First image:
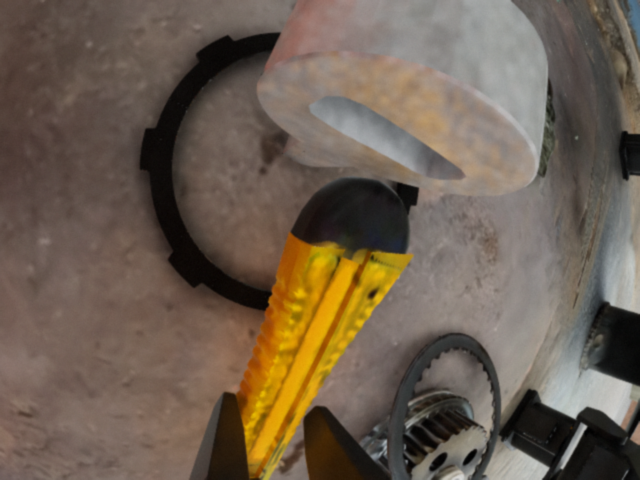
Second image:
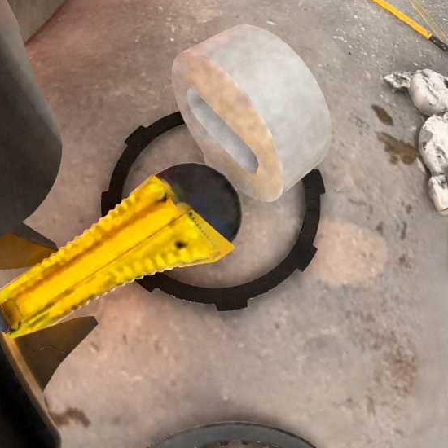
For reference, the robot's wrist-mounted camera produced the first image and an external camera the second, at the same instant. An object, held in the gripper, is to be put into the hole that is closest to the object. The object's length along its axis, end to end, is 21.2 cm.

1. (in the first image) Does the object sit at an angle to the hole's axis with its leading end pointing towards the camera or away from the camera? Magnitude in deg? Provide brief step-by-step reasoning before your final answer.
Leading end at x=381, y=184
50 mm back along its center line: x=315, y=330
If it were straight, that would be at x=330, y=337
The difference has a component of 0.9 px away from the camera
At about 0.82 px/mm, that's 0.9 / 0.82 = 1.1 mm
Its rear end leans asin(1.1 / 50) = 1° that way, so its leading end points towards the camera
=> towards, 1°
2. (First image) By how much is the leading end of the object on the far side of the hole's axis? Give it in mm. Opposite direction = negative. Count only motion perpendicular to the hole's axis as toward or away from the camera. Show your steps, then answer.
The first image: leading end at x=381, y=184, hole at x=392, y=144
The second image: leading end at x=231, y=185, hole at x=220, y=131
Let g be the gap along the axis, d the offset away from the first image's camera, and s the offset to the right in the first image
s ≈ 0.3 mm
In the first image it looks 12.8 mm out along the axis: 0.94 g + 0.35 d = 12.8
In the second image it looks 21.4 mm across the axis (down is positive): 0.87 d + 0.5 s = 21.4
Solving: g = 4.5 mm, d = 24.4 mm
=> 24.4
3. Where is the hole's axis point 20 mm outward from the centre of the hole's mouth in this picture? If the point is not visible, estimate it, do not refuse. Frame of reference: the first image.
x=367, y=223
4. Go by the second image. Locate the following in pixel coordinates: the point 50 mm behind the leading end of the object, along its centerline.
x=132, y=251
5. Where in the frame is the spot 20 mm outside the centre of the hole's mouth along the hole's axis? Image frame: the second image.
x=178, y=159
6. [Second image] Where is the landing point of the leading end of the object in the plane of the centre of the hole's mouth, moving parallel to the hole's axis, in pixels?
x=239, y=179
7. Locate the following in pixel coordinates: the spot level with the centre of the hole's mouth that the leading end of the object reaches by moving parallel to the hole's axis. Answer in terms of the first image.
x=385, y=170
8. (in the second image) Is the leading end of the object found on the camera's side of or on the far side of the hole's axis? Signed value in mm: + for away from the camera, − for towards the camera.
13.7
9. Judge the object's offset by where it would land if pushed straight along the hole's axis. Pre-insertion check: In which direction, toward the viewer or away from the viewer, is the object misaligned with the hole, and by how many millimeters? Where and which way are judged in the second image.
Away from the viewer, 13.7 mm
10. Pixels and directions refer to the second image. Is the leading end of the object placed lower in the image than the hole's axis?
yes
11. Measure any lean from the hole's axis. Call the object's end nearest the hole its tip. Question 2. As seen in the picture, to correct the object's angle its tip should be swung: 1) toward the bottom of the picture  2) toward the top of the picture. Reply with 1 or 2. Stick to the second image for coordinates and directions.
2
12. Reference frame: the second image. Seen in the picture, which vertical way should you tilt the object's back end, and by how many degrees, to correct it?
Down, 2°
